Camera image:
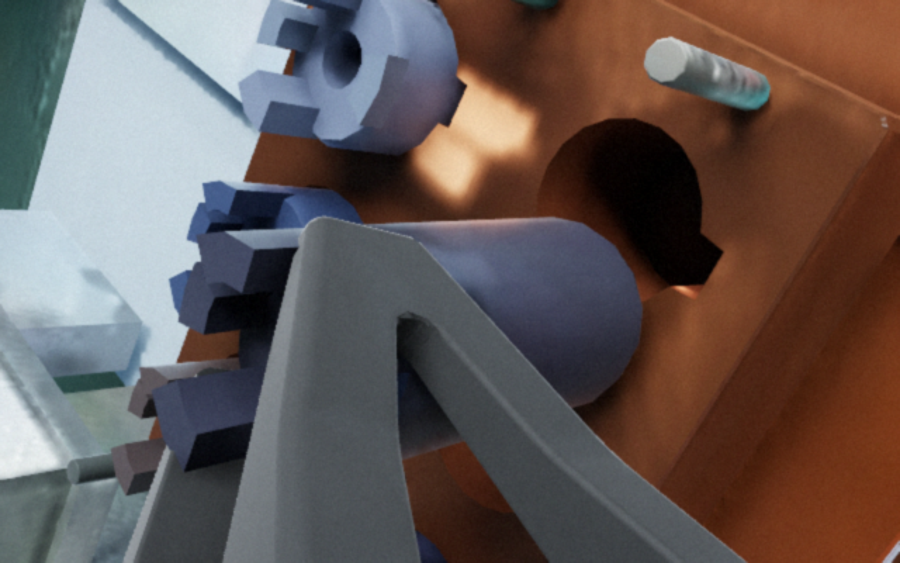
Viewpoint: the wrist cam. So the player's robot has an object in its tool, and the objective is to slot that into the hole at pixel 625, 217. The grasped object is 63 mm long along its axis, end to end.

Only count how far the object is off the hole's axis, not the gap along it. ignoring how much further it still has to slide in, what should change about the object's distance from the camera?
make it closer
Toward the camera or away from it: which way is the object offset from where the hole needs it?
Away
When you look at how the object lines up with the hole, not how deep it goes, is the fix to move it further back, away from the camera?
No
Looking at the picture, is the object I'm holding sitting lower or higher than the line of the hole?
lower
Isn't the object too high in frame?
No
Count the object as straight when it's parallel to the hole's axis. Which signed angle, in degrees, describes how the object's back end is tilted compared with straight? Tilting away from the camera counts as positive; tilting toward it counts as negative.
+2°
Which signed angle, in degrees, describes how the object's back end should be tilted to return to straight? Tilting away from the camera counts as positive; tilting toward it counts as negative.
-2°
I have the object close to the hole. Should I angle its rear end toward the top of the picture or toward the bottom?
Top
